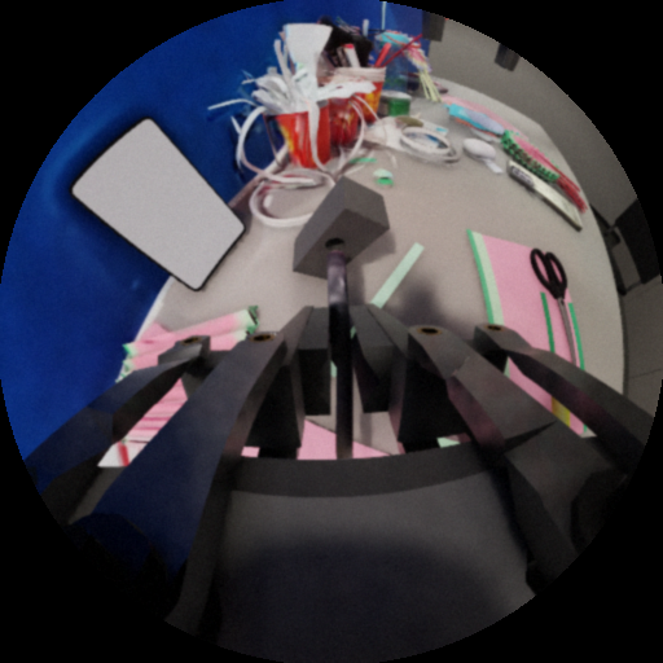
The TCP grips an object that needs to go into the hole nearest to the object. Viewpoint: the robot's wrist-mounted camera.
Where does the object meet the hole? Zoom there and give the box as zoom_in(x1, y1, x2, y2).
zoom_in(270, 190, 400, 320)
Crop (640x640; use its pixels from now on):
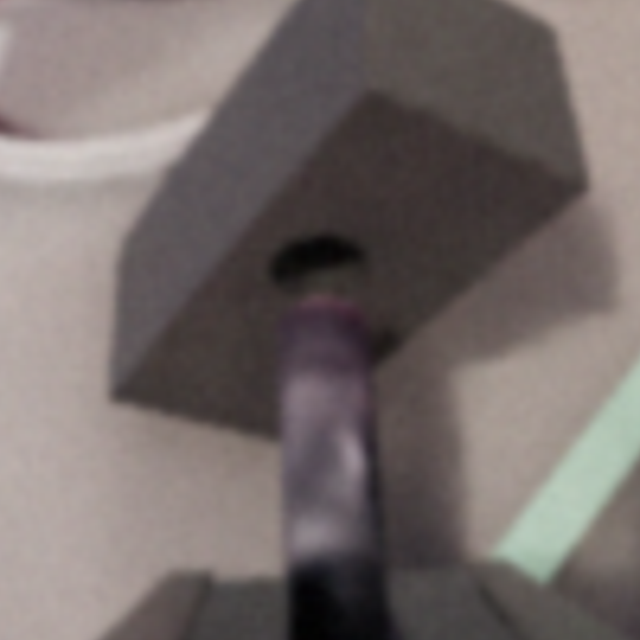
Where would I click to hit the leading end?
(322, 315)
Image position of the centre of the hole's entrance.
(321, 269)
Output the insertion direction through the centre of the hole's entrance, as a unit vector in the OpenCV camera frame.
[-0.02, -0.96, 0.29]
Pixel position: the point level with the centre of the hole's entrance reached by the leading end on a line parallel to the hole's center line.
(321, 270)
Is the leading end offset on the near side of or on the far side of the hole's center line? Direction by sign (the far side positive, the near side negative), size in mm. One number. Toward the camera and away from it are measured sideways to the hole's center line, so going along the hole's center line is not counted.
0.2
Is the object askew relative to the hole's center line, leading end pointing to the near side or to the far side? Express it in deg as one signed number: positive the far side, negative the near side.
1
